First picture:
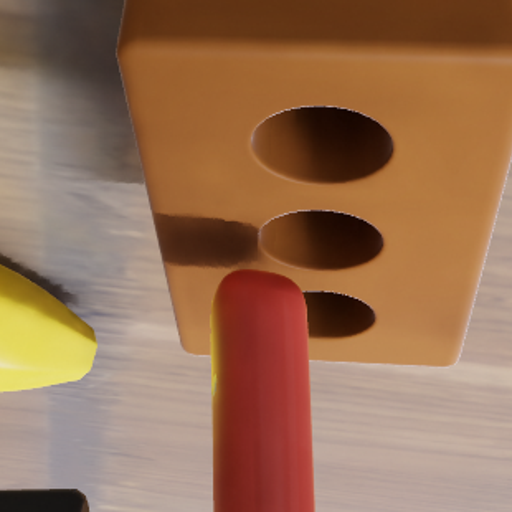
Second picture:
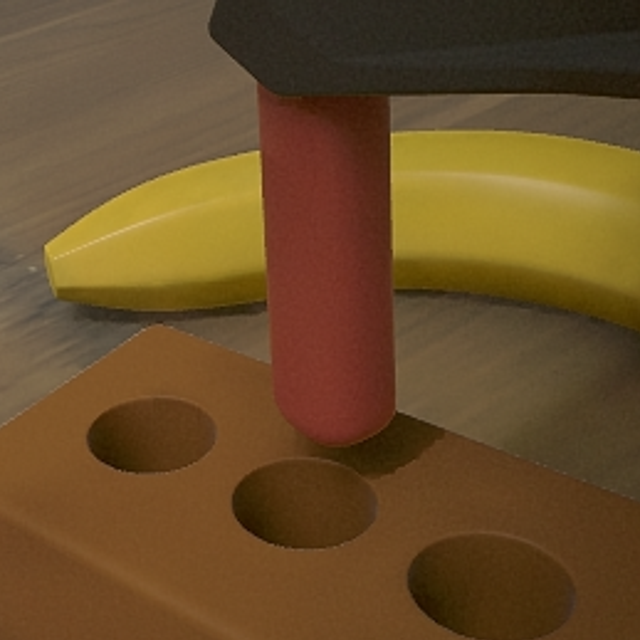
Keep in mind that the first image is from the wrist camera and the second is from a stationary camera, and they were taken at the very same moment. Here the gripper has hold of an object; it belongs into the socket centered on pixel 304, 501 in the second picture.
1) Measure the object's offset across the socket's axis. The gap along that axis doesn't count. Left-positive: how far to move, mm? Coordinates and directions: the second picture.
3.9 mm
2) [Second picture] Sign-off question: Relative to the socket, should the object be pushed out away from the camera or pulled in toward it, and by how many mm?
In toward the camera, 9.2 mm
